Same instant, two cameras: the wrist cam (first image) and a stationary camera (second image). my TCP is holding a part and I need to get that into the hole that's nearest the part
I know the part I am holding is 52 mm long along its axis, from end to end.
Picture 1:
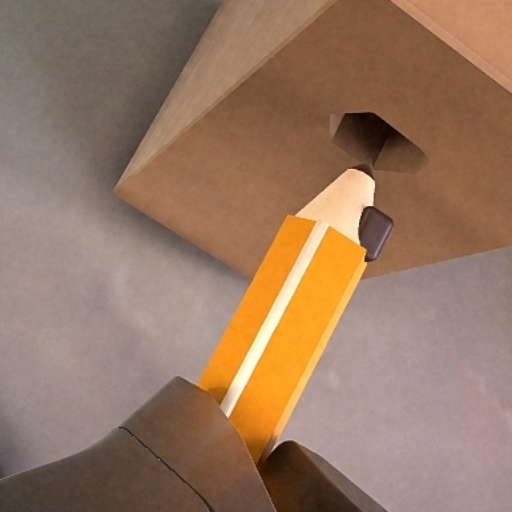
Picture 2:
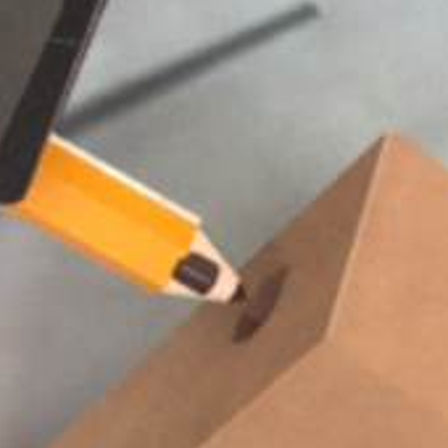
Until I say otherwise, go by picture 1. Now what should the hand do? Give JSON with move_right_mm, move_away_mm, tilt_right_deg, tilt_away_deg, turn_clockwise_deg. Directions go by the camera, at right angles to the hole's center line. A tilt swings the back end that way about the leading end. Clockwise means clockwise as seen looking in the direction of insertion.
{"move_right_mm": -0.2, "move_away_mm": -0.2, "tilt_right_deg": 1, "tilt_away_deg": -4, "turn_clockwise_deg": 0}

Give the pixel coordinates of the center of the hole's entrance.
[375, 144]

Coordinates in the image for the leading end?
[371, 156]

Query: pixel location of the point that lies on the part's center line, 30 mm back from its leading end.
[236, 415]

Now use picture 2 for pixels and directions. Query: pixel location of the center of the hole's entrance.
[260, 305]

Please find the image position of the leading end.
[250, 300]

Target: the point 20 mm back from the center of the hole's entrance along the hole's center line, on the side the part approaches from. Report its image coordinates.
[120, 212]

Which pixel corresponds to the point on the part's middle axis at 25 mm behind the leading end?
[64, 194]

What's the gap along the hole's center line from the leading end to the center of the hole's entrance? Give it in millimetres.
1.4 mm

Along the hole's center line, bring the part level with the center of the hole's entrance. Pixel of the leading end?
[259, 307]

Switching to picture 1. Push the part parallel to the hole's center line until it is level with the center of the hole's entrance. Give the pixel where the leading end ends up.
[376, 145]

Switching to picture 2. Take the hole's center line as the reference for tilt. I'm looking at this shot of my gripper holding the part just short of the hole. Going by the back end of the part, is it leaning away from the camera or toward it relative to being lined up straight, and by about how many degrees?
Away from the camera, 3°

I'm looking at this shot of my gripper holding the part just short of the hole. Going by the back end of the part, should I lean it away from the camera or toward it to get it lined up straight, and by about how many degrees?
Toward the camera, 3°
